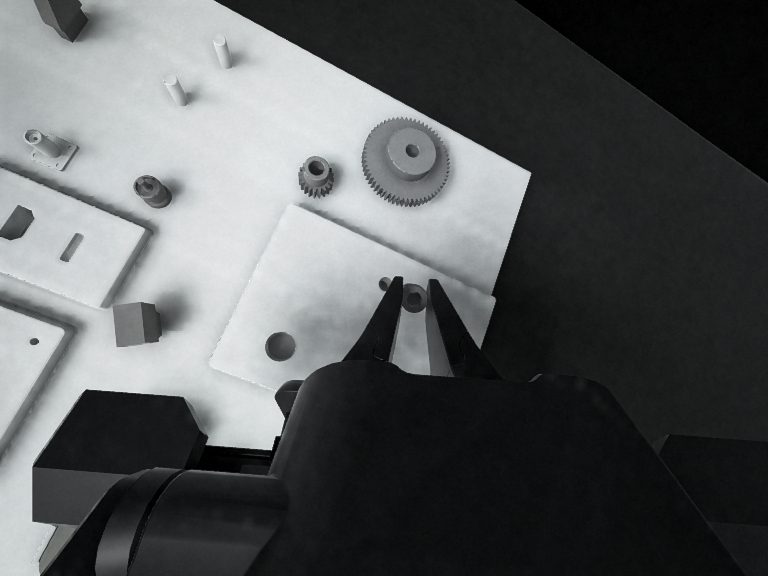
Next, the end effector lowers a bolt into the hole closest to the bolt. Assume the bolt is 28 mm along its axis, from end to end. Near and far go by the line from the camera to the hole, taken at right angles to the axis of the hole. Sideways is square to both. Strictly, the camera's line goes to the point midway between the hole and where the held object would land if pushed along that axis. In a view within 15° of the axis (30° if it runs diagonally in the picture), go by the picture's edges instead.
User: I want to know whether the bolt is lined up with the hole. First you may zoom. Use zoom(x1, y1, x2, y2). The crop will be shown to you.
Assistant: zoom(350, 250, 450, 350)
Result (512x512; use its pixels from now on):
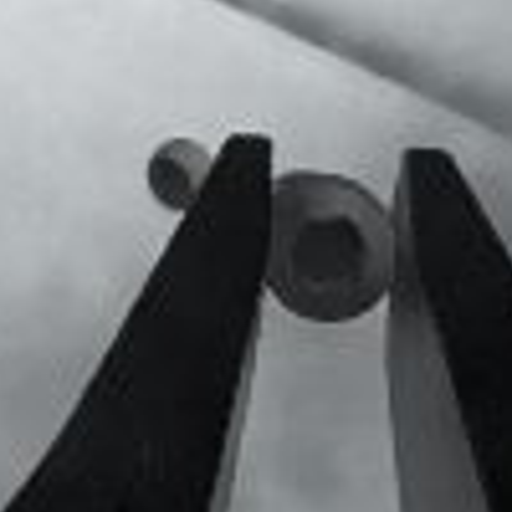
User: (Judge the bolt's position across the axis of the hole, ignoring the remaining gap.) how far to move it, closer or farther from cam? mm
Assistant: closer, 1.5 mm
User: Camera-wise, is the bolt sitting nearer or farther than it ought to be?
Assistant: farther
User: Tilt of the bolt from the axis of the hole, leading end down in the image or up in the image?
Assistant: Up
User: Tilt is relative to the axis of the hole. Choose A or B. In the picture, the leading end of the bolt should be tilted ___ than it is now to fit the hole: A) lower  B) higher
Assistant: A
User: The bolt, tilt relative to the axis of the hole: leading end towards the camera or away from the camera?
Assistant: Away
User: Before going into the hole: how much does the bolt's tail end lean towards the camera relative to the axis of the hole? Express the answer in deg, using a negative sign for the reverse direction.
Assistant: 18
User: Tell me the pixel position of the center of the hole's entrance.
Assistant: (183, 174)
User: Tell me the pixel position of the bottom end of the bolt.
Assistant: (300, 205)
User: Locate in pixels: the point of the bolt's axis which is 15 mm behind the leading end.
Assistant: (315, 229)
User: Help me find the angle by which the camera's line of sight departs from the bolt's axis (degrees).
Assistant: 11
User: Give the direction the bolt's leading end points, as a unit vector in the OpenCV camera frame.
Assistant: [-0.02, -0.15, 0.99]
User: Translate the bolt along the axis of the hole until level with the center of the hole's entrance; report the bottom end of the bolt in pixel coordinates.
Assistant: (228, 236)
